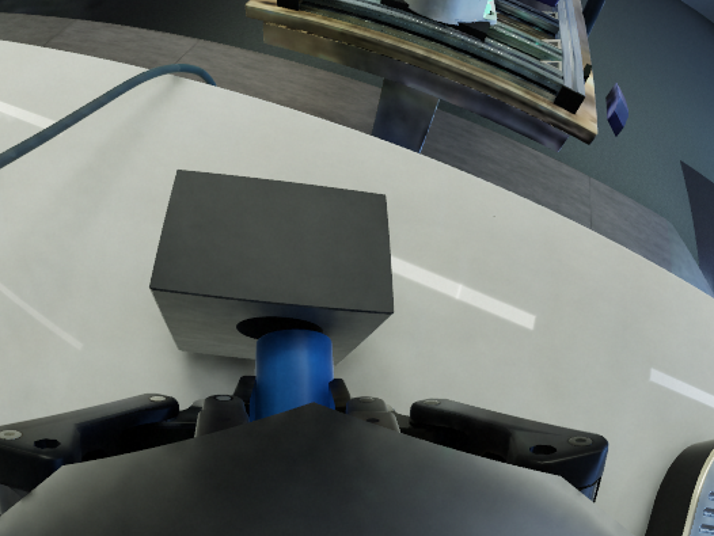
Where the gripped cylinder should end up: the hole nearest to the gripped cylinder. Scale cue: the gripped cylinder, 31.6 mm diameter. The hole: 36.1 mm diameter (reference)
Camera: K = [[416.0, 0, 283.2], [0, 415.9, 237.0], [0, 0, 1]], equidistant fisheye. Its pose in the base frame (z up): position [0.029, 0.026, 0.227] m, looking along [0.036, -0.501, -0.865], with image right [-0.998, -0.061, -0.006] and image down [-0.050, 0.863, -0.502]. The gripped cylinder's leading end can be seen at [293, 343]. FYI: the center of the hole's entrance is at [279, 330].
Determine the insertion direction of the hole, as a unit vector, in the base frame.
[0.00, -1.00, 0.00]
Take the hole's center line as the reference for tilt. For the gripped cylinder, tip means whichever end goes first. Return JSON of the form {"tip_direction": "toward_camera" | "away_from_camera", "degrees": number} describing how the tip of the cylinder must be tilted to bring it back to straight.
{"tip_direction": "toward_camera", "degrees": 6}
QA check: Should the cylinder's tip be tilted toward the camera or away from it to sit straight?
The tip should be tilted 6° toward the camera.
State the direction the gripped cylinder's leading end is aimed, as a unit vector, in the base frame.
[0.06, -0.99, -0.10]
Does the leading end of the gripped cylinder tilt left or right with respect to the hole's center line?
left
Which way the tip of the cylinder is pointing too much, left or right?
It points too much to the left.
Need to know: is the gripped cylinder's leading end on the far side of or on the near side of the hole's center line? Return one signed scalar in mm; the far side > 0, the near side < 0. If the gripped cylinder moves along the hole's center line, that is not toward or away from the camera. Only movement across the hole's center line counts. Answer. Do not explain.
1.5
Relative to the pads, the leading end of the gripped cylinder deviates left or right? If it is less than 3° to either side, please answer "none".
none
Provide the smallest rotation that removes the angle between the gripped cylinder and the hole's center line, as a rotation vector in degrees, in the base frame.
[-6, 0, -3]
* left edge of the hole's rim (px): [235, 327]
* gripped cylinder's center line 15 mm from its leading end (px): [294, 377]
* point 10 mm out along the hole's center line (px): [277, 354]
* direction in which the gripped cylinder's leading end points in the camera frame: [0.00, -0.81, 0.59]
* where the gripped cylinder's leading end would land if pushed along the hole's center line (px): [294, 332]
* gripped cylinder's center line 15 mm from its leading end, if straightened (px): [291, 378]
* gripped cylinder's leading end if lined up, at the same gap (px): [278, 341]
